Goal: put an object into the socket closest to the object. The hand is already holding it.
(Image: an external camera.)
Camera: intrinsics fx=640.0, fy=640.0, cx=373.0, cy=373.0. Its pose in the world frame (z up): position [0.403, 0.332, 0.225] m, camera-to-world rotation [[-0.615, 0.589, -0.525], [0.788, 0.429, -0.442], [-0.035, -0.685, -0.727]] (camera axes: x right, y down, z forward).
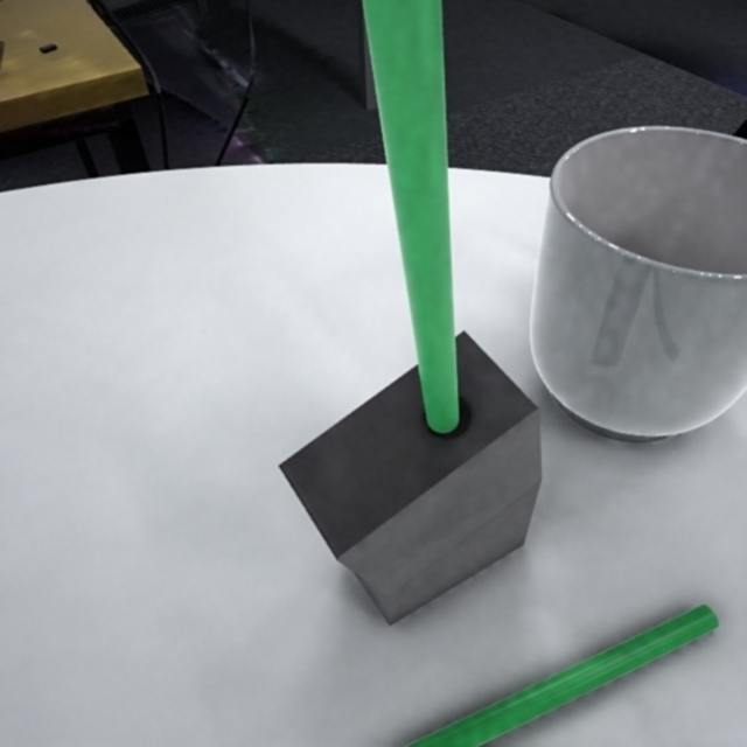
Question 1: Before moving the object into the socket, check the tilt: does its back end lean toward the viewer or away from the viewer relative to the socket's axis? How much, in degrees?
2° toward
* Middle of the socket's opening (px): [447, 416]
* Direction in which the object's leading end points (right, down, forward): [0.13, 0.45, 0.88]

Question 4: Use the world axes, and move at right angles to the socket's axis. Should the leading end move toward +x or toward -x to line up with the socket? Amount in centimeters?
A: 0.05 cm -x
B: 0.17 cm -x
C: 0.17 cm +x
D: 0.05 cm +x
B
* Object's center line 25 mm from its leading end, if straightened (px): [425, 370]
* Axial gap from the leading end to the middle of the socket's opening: 0.30 cm
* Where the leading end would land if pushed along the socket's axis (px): [444, 422]

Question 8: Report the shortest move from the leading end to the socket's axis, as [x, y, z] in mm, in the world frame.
[-1.7, -0.3, 0.6]

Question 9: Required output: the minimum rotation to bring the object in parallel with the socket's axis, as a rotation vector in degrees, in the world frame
[5, 3, -2]
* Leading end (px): [442, 417]
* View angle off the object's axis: 23°

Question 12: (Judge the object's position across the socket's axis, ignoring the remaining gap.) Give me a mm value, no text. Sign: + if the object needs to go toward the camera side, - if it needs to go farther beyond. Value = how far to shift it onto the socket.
-1.3

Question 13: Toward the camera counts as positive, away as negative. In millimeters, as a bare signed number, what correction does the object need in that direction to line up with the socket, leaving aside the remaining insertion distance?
-1.3

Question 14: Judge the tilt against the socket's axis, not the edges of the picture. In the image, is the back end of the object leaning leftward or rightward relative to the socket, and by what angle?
Rightward, 6°

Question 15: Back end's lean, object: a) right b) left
a
